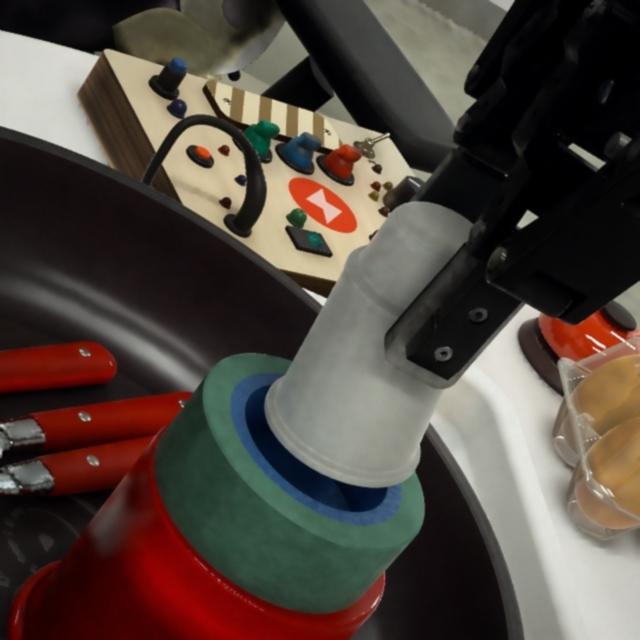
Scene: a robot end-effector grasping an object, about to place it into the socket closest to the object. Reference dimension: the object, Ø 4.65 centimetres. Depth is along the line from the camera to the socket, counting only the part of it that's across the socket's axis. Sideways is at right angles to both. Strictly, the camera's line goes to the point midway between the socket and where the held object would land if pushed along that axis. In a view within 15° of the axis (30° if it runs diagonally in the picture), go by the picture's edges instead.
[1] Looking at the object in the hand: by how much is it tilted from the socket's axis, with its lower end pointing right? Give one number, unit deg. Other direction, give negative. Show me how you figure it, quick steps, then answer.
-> Lower end at (341, 431)
50 mm back along its center line: (412, 290)
If it were straight, that would be at (444, 305)
The difference has a component of 33.8 px left
At about 3.77 px/mm, that's 33.8 / 3.77 = 9.0 mm
Its tail end leans asin(9.0 / 50) = 10° that way, so its lower end points right
So: 10
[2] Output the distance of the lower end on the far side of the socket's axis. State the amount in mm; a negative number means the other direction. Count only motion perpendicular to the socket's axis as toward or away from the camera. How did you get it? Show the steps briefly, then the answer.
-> Lower end at (341, 431), socket at (317, 446)
Gap along the axis ≈ 7.8 mm
Pushed straight in, it lands at (325, 449)
Its miss has a component of 3.0 px to the far side
Scale that way ≈ 1.82 px/mm
Offset = 3.0 / 1.82 = 1.6 mm
So: 1.6
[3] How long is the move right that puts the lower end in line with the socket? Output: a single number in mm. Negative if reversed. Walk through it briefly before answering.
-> Lower end at (341, 431), socket at (317, 446)
Gap along the axis ≈ 7.8 mm
Pushed straight in, it lands at (325, 449)
Its miss has a component of 8.5 px right
Scale that way ≈ 3.55 px/mm
Offset = 8.5 / 3.55 = 2.4 mm
So: -2.4
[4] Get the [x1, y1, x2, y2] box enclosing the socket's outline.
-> [244, 385, 387, 512]
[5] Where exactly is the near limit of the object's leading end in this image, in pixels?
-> (311, 469)
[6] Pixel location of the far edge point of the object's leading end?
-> (368, 396)
